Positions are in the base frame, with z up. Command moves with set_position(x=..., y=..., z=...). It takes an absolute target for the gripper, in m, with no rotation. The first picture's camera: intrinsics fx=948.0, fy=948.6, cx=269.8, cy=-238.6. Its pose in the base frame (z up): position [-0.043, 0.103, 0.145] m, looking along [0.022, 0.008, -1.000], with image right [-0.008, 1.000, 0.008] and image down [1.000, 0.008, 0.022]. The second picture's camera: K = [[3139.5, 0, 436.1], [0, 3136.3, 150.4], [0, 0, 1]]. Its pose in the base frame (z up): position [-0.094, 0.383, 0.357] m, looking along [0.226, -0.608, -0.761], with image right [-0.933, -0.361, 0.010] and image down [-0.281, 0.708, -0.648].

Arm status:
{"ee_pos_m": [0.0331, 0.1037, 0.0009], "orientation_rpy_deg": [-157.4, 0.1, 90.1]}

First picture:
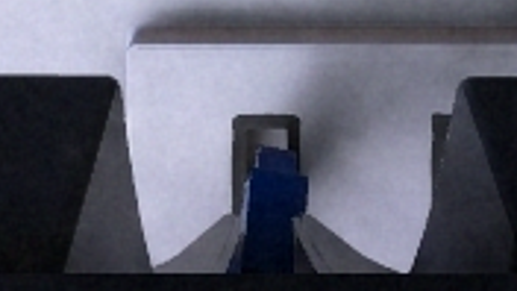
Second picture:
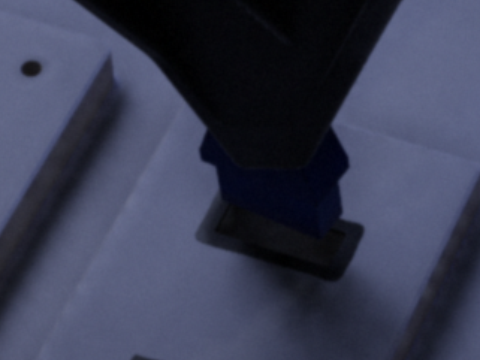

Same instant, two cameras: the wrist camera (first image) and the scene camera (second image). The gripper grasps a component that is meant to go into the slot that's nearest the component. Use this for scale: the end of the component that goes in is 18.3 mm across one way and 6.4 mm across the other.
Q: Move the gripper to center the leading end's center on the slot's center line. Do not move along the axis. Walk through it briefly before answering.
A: Now at [0.0331, 0.1037, 0.0009]
Move by [0.0006, -0.0003, 0.0000]
x: 0.0331 + 0.0006 = 0.0337
y: 0.1037 - 0.0003 = 0.1034
z: 0.0009 + 0.0000 = 0.0009
=> set_position(x=0.0337, y=0.1034, z=0.0009)
